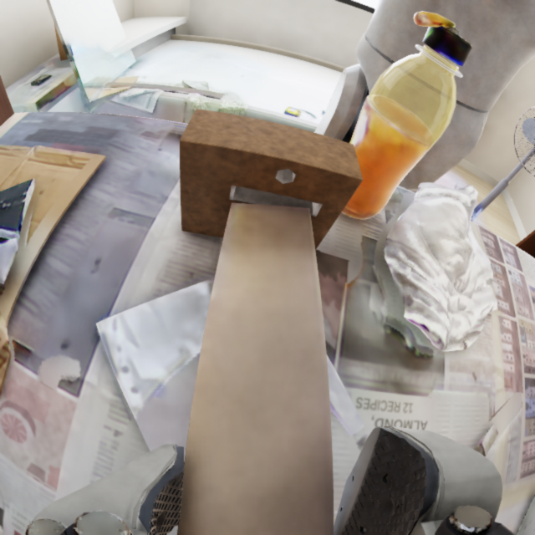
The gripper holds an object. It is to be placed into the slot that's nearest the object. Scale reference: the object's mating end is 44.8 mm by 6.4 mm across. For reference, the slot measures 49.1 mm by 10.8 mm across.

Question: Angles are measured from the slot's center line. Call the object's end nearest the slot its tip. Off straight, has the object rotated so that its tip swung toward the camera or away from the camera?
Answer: Away from the camera

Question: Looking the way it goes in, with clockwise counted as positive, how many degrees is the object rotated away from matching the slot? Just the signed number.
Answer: -9

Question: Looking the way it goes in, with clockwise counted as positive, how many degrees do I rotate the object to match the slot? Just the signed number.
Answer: +9

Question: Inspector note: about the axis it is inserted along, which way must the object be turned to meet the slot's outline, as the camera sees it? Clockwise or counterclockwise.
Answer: clockwise

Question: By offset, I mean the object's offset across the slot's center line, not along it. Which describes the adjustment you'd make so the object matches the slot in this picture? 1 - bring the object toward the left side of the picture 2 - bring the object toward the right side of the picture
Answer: 2

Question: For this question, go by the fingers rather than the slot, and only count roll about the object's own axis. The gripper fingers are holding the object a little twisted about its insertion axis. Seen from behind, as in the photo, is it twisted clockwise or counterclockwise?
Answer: Counterclockwise

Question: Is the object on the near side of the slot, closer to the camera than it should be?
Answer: No

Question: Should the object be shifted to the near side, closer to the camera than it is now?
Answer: Yes

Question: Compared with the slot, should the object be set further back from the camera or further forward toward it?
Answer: Further forward
